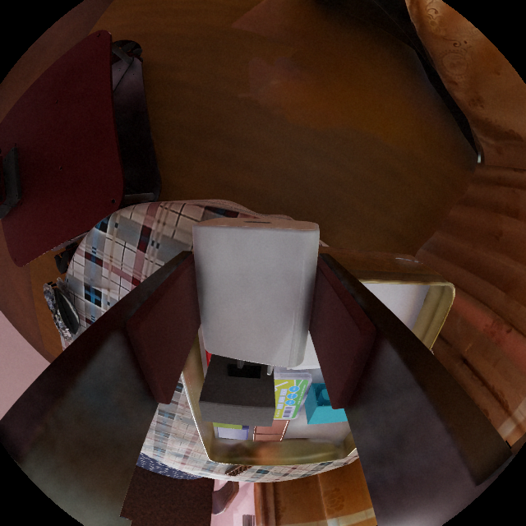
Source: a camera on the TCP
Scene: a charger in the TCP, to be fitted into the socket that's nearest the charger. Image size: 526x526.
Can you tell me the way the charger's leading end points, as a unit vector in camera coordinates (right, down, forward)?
[-0.02, 0.95, 0.31]
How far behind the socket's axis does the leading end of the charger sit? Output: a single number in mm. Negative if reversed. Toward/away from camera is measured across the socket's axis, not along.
-2
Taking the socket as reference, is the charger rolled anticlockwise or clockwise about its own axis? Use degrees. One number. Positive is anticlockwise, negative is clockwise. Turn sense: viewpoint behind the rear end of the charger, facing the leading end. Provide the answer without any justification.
-15
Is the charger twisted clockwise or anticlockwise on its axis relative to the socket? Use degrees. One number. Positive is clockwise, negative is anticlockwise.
15
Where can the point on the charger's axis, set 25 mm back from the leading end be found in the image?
x=255, y=322
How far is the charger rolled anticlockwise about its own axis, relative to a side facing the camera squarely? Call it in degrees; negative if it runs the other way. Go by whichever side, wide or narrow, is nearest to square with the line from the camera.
-16
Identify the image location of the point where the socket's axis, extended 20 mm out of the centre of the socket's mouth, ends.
x=244, y=336
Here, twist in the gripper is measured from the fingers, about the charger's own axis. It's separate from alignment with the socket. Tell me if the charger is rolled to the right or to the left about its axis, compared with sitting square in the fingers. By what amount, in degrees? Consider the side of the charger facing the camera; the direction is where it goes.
15 degrees left
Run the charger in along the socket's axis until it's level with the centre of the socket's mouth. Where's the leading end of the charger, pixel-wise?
x=255, y=374
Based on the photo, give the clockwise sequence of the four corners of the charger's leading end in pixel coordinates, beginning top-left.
x=241, y=362, x=273, y=368, x=270, y=377, x=237, y=370
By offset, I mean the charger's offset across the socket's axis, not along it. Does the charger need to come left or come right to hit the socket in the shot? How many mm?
Left, 5 mm
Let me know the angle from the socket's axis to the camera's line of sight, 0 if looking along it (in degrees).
43
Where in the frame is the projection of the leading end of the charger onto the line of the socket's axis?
x=243, y=366
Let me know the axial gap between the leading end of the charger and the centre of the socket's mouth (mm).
3
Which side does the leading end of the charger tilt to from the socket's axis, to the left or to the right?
right
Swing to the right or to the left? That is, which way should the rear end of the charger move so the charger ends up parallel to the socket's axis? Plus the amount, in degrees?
3 degrees right
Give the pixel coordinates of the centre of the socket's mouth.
x=243, y=371
